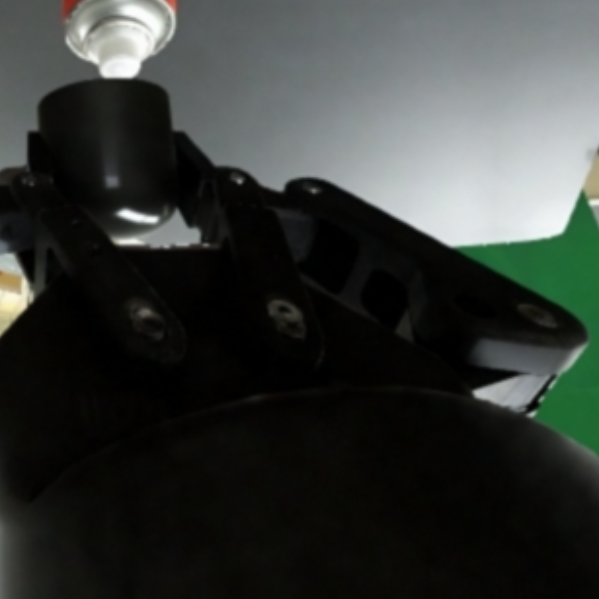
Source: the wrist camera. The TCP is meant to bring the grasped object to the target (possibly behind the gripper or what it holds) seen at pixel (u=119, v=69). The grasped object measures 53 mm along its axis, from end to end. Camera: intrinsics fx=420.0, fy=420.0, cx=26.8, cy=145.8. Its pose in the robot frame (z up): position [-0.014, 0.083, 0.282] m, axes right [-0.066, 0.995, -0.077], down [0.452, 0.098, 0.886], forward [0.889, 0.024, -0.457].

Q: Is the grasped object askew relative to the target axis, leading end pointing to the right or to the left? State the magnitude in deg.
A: 3.1° left

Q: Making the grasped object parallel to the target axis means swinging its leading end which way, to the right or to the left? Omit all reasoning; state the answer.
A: right

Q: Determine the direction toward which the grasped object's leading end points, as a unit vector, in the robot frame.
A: [-0.17, -0.10, -0.98]

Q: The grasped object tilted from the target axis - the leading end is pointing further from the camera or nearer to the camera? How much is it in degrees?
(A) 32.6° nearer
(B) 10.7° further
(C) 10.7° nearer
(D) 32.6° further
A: C

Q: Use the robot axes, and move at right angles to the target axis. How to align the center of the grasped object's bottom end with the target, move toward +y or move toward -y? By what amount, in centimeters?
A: 0.89 cm +y

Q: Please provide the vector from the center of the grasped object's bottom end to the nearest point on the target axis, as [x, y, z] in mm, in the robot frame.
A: [4.7, 8.9, 0.0]

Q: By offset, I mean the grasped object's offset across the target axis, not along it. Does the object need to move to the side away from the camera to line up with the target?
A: Yes
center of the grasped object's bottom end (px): [101, 106]
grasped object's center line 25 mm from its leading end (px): [105, 166]
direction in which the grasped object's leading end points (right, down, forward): [-0.01, -0.95, 0.30]
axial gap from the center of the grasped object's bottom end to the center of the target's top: 2.31 cm
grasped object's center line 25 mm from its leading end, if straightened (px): [102, 162]
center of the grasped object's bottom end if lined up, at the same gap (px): [120, 114]
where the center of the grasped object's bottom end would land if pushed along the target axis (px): [101, 61]
